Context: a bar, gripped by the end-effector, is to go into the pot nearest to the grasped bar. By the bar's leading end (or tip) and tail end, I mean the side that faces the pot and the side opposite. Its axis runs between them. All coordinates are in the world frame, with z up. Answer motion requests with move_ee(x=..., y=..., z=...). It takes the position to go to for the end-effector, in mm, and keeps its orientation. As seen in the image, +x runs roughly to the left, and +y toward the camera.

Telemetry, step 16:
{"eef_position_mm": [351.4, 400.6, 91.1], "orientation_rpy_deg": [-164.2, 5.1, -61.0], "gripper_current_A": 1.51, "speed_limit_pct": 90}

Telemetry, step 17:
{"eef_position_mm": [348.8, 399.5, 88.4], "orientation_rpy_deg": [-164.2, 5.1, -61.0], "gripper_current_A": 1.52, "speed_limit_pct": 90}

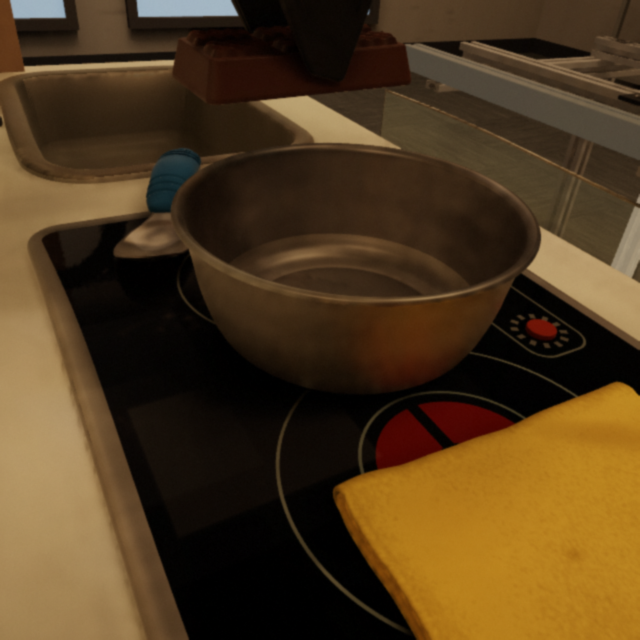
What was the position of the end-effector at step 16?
[351.4, 400.6, 91.1]
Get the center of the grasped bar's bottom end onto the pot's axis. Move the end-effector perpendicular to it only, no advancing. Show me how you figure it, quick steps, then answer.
Now at [348.8, 399.5, 88.4]
Move by [-22.7, 17.2, 0.0]
x: 348.8 - 22.7 = 326.1
y: 399.5 + 17.2 = 416.7
z: 88.4 + 0.0 = 88.4
Answer: move_ee(x=326.1, y=416.7, z=88.4)
